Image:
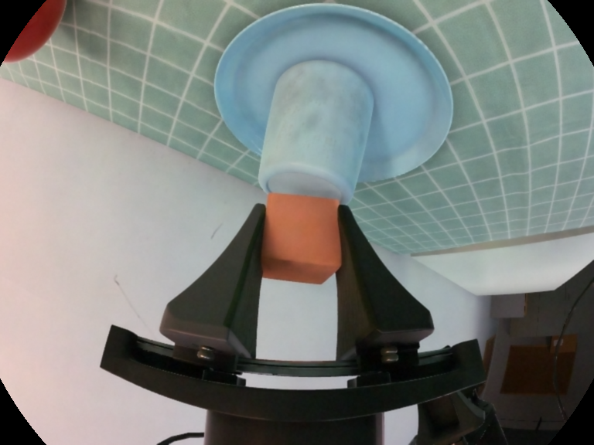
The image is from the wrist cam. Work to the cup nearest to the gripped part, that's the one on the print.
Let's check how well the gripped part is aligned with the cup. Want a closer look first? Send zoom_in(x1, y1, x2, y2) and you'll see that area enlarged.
zoom_in(220, 120, 410, 310)
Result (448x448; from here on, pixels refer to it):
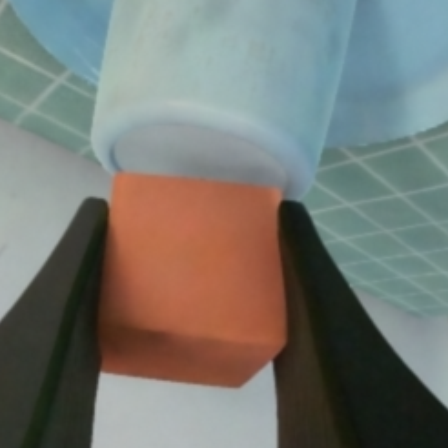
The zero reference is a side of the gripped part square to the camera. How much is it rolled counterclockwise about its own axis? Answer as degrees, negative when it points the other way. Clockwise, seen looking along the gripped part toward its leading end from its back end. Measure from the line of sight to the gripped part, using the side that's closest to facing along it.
-7
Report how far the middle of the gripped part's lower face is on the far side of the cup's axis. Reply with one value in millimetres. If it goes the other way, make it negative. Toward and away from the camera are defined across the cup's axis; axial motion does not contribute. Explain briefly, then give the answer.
Leading end at [187, 221], cup at [199, 170]
Gap along the axis ≈ 15.2 mm
Pushed straight on, it lands at [200, 163]
Its miss has a component of 7.0 px closer to the camera
Scale that way ≈ 1.81 px/mm
Offset = 7.0 / 1.81 = 3.9 mm
Final answer: -3.9
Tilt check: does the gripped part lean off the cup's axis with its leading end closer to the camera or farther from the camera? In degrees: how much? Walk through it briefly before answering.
If it were straight, the gripped part would be seen about 70° from end-on
It's seen about 60° from end-on
Its back end leans 70 - 60 = 10° closer to the camera, so its leading end points farther from the camera
Final answer: Farther, 10 deg
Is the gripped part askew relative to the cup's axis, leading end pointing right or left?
Left
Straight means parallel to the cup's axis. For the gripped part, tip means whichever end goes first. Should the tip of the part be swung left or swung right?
It should be swung right.
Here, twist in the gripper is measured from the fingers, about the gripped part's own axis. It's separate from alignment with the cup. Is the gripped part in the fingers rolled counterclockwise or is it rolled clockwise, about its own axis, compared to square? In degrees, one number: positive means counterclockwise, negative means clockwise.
-6
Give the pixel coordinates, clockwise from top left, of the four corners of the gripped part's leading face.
[113, 168], [284, 189], [244, 262], [109, 248]
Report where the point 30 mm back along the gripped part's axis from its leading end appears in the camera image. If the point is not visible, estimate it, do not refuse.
[182, 347]
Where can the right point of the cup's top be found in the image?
[308, 194]
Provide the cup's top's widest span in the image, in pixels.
225 px
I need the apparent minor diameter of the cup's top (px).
100 px
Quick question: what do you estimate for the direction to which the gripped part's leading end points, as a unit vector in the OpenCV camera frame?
[0.04, -0.88, 0.47]
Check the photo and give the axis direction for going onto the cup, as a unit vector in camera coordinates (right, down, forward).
[0.20, -0.93, 0.31]
